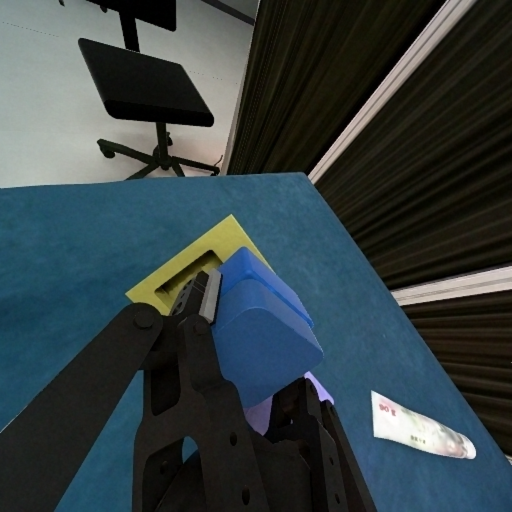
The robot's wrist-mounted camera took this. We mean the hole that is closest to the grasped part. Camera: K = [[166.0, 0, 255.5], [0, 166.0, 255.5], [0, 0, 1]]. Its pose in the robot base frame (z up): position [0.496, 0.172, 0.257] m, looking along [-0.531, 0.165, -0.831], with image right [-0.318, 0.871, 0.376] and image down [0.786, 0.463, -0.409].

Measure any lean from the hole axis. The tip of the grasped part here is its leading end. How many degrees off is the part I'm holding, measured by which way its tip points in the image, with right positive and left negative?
-7°

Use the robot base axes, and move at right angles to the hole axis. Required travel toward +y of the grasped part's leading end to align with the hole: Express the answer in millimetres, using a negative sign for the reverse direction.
-24.7

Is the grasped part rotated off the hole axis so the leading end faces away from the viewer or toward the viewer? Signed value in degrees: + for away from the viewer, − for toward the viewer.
-14

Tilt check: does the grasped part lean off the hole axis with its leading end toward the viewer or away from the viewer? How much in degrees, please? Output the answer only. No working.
Toward, 14°

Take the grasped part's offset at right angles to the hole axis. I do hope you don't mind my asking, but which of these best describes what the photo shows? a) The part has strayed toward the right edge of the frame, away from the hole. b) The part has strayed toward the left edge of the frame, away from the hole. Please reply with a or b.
a

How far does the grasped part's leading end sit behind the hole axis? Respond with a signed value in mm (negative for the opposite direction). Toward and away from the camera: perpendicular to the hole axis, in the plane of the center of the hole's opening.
-18.4

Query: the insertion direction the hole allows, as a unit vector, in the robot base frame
[-0.63, -0.01, -0.77]

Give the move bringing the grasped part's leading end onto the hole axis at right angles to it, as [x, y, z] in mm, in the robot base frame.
[19.9, -24.7, -16.0]

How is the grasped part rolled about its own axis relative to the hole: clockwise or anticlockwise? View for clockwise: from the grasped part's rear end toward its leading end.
Anticlockwise

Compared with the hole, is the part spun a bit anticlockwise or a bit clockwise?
anticlockwise

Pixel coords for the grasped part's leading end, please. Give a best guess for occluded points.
[242, 298]

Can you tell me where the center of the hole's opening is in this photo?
[205, 297]

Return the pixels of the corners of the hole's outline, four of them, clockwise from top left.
[152, 291], [211, 248], [255, 302], [200, 341]

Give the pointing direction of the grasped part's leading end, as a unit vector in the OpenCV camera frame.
[-0.16, -0.43, 0.89]

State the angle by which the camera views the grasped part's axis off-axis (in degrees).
40°

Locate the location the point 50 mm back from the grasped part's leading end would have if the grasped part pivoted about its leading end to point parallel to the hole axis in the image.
[244, 343]

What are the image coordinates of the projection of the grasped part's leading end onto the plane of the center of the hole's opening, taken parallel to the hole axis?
[242, 285]
